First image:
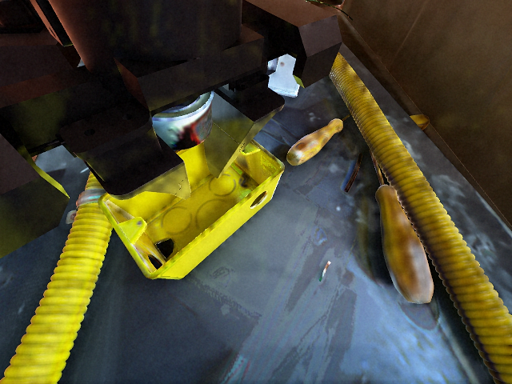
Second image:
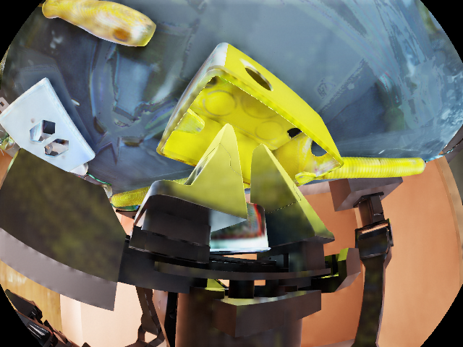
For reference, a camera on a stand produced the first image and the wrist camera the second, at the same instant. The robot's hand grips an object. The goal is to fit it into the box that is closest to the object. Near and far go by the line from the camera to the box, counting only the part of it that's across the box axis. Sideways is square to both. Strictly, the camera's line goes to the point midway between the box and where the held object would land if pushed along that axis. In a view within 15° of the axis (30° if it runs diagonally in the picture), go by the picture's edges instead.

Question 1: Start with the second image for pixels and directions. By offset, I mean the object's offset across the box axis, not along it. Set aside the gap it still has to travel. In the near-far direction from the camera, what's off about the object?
It's too far from the camera.
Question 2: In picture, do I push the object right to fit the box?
Yes
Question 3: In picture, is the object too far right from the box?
No
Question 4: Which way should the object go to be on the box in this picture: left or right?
right
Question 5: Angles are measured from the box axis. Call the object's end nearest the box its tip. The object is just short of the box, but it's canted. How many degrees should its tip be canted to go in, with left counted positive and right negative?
-3°
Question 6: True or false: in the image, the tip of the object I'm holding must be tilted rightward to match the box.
True
